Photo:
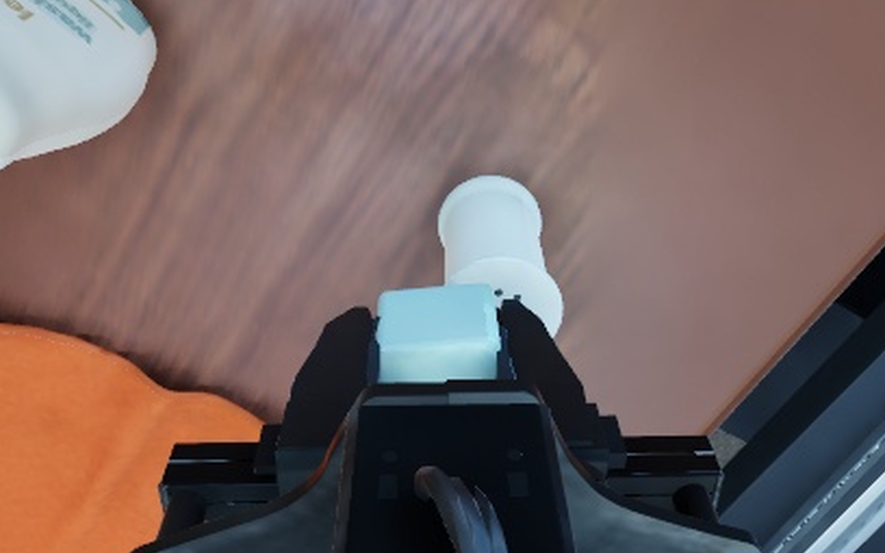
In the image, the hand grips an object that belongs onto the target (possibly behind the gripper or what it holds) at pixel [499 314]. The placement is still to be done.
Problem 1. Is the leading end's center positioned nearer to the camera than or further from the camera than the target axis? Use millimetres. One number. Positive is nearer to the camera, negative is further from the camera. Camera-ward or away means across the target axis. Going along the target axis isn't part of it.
1
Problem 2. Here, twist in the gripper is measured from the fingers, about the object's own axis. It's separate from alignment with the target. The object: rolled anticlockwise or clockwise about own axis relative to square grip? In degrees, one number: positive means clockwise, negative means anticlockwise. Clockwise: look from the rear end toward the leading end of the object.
-6
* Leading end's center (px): (440, 331)
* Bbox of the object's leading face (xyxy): [378, 278, 498, 381]
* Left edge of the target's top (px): (435, 318)
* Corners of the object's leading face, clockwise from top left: (378, 288), (491, 278), (498, 371), (391, 381)
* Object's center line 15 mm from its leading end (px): (441, 369)
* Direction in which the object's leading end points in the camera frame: [-0.06, -0.49, 0.87]
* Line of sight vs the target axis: 32°
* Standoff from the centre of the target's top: 7 mm
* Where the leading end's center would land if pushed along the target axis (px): (440, 315)
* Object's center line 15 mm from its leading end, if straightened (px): (440, 370)
